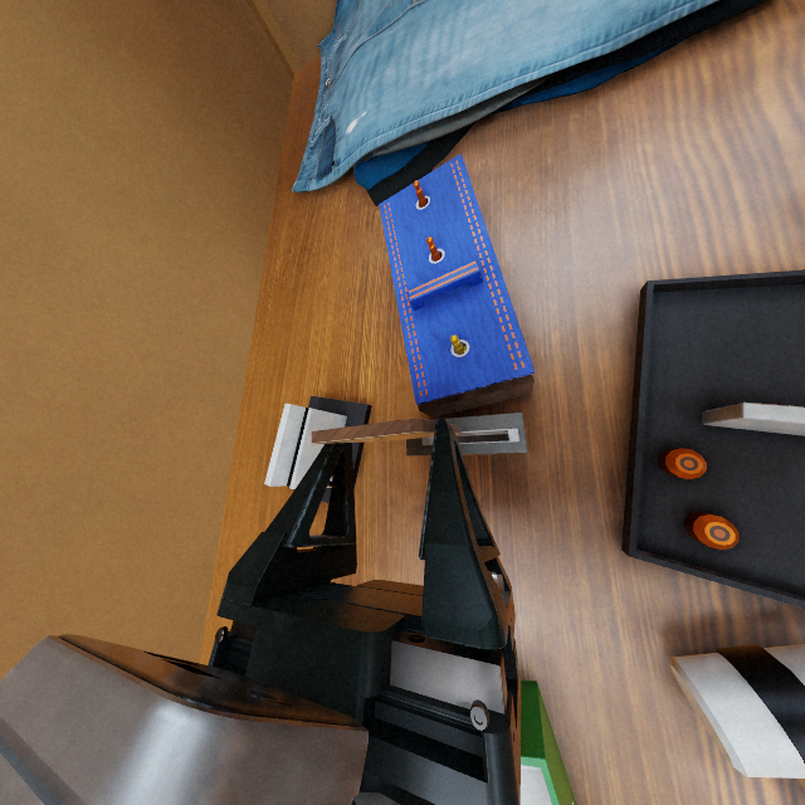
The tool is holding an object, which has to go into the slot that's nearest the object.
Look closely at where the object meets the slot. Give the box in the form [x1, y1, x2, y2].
[290, 330, 570, 610]
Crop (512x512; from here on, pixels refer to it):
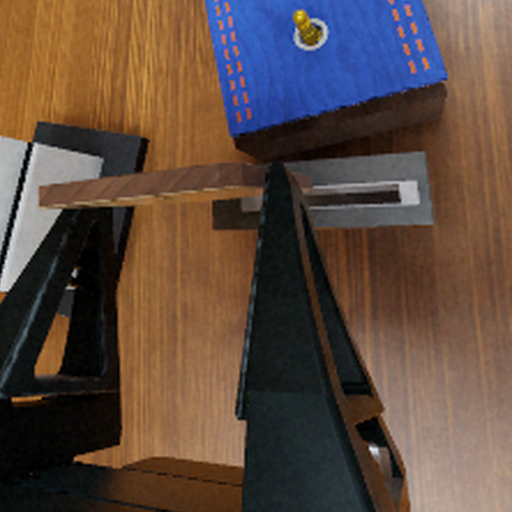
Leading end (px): [247, 190]
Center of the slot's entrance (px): [322, 197]
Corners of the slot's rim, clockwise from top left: [254, 191], [399, 183], [401, 203], [255, 209]
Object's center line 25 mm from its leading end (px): [229, 189]
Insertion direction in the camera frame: [0.40, 0.19, 0.90]
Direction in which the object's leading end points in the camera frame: [0.38, 0.12, 0.92]
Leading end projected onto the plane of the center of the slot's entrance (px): [249, 190]
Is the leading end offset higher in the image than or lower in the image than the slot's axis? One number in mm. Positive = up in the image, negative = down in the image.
3.9
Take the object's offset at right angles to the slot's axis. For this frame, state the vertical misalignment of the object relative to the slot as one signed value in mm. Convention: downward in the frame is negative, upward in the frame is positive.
+3.9 mm
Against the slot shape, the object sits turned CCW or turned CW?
CCW
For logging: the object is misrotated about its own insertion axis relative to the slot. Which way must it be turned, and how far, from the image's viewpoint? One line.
clockwise 2 degrees
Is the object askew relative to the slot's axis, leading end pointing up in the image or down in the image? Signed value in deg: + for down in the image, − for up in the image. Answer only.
-4
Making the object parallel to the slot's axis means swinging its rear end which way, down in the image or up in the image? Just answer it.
Up
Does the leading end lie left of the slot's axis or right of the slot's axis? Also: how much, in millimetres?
32.2 mm left
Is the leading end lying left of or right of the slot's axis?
Left
